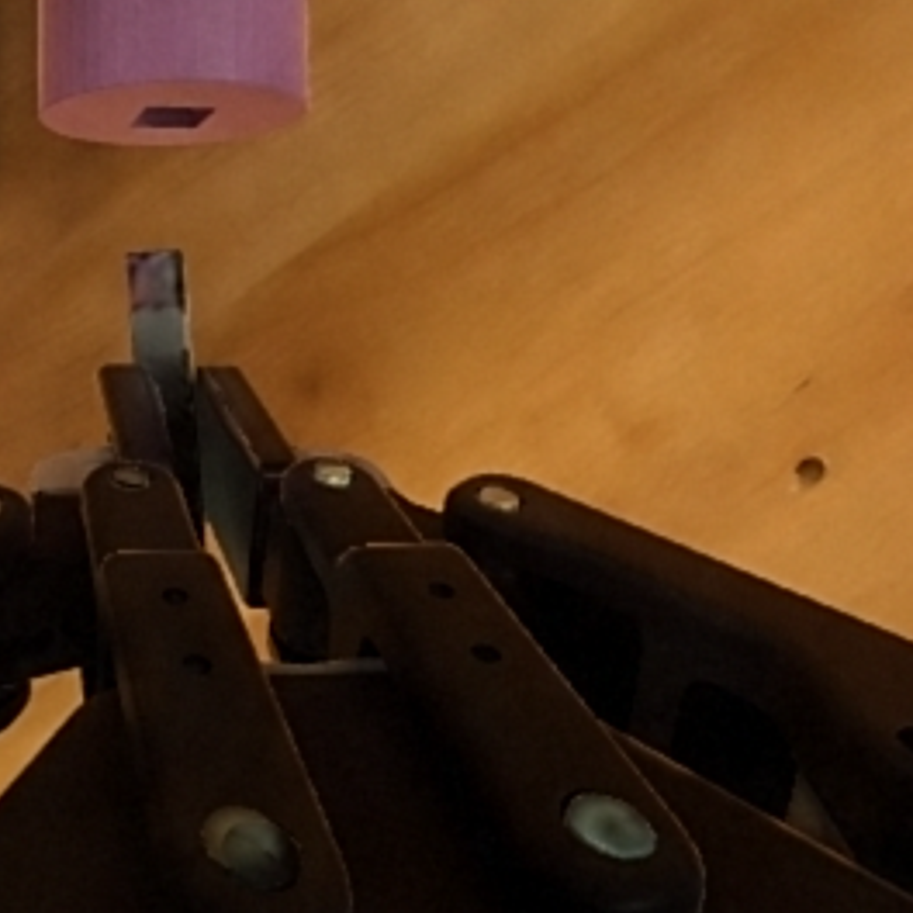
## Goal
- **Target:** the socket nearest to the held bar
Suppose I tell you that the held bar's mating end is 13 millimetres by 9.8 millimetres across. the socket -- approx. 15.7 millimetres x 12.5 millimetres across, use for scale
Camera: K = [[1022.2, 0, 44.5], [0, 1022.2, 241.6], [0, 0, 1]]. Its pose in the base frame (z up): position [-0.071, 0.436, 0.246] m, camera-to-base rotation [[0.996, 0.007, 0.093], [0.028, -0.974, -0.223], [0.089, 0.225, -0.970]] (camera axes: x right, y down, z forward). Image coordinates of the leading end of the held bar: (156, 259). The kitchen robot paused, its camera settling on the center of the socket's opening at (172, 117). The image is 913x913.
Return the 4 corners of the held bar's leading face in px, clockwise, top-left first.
(125, 252), (181, 248), (186, 266), (134, 270)

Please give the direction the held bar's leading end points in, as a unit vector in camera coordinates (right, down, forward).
[-0.02, -0.96, 0.27]

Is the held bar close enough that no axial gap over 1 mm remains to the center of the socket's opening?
no

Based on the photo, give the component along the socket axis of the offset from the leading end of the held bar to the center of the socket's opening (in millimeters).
25 mm

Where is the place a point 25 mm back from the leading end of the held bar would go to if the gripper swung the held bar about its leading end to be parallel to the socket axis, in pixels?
(159, 404)

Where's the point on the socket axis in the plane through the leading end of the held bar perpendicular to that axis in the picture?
(174, 257)

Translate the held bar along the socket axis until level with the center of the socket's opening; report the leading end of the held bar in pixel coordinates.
(154, 122)

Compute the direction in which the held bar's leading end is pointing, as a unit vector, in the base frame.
[0.00, 0.88, -0.48]

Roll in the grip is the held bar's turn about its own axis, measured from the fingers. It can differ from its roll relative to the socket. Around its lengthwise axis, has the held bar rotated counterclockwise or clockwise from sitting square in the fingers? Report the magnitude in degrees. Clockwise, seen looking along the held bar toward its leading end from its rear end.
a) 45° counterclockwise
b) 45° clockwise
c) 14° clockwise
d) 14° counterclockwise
d

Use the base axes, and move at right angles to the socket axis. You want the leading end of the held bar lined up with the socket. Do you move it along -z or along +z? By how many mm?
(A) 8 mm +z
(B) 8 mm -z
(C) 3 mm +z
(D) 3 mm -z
C

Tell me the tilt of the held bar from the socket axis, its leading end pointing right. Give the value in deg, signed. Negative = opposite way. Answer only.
-2

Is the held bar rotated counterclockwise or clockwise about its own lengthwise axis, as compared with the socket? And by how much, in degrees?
counterclockwise, 17°

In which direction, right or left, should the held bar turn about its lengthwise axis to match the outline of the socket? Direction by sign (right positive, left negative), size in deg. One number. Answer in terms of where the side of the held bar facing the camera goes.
17

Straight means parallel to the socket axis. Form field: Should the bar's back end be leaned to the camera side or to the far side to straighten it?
The back end should be leaned 9° to the far side.

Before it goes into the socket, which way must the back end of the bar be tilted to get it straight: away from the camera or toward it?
The back end must be tilted 9° away from the camera.

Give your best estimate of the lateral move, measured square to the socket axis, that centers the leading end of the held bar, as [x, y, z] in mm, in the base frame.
[2.4, 1.2, 3.3]

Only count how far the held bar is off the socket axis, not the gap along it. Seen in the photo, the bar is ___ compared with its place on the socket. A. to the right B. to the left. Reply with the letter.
B

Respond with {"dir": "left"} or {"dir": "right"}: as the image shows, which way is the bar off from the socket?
{"dir": "left"}

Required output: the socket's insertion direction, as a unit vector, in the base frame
[0.00, 0.94, -0.33]

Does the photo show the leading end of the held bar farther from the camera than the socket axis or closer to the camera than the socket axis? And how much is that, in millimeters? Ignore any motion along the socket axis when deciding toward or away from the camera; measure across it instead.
Can't tell exactly from this view: somewhere between 3 mm closer and 8 mm farther. I'd look again from closer, or from another side.
